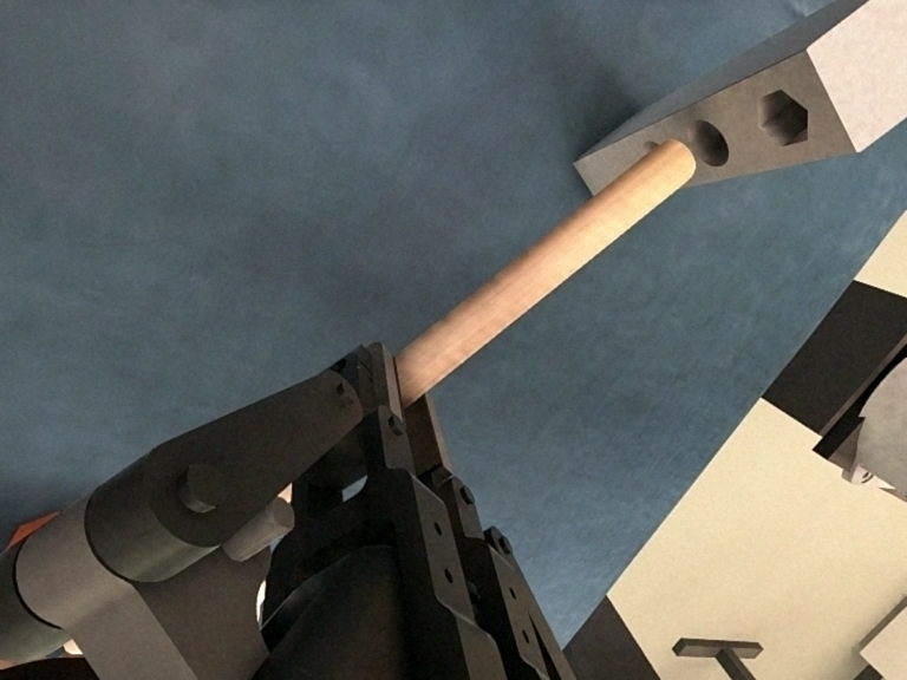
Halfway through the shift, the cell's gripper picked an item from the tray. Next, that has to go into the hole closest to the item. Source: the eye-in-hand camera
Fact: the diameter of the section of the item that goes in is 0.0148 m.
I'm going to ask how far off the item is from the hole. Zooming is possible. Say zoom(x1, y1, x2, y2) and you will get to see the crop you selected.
zoom(510, 30, 780, 300)
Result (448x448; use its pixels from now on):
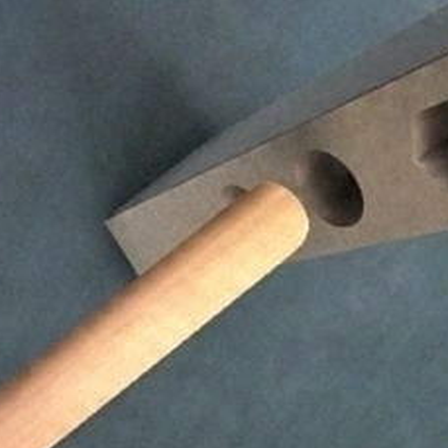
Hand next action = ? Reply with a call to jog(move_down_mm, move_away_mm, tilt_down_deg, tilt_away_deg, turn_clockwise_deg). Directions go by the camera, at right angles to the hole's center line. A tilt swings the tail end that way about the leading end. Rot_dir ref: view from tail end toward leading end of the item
jog(2.1, 2.9, -2, 3, 0)
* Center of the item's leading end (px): [283, 210]
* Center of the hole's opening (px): [328, 189]
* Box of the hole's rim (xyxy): [295, 150, 364, 227]
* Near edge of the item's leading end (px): [301, 195]
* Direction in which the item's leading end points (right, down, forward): [0.78, -0.63, 0.03]
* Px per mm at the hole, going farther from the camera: 3.2
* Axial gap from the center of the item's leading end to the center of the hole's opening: 10.9 mm
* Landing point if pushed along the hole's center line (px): [329, 175]
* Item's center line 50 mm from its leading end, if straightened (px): [72, 369]
